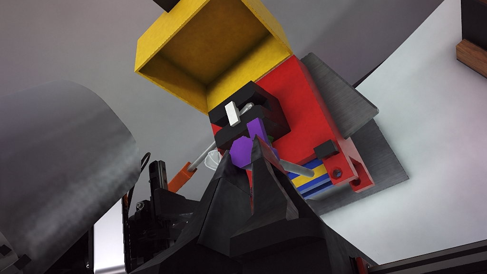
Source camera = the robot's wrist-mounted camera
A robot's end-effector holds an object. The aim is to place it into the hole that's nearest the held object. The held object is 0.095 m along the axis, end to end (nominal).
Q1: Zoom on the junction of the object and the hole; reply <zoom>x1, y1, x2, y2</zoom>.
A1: <zoom>280, 140, 380, 240</zoom>
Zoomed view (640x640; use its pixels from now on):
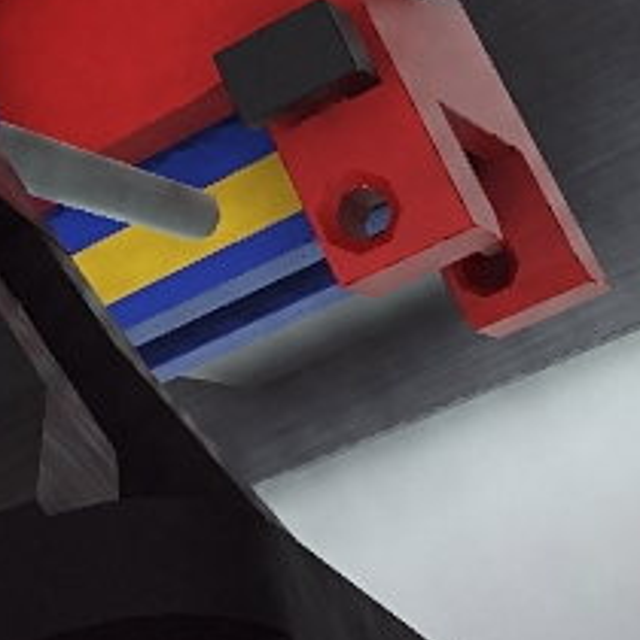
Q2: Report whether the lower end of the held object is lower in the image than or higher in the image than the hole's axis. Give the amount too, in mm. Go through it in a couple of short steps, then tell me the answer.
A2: Leading end at (211, 220), hole at (358, 211)
Gap along the axis ≈ 43.5 mm
Pushed straight in, it lands at (340, 264)
Its miss has a component of 55.8 px toward the bottom of the picture
Scale that way ≈ 7.11 px/mm
Offset = 55.8 / 7.11 = 7.8 mm
Answer: Lower, 7.8 mm
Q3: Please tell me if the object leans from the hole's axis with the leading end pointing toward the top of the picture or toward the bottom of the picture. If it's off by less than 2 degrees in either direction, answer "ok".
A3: ok
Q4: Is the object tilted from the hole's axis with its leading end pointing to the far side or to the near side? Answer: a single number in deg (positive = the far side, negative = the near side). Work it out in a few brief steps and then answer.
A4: Leading end at (211, 220)
50 mm back along its center line: (16, 158)
If it were straight, that would be at (7, 149)
The difference has a component of 11.6 px to the near side
At about 8.58 px/mm, that's 11.6 / 8.58 = 1.4 mm
Its back end leans asin(1.4 / 50) = 2° that way, so its leading end points to the far side
Answer: 2
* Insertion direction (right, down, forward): [0.60, 0.24, 0.76]
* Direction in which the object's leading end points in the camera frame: [0.58, 0.23, 0.78]
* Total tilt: 2 degrees
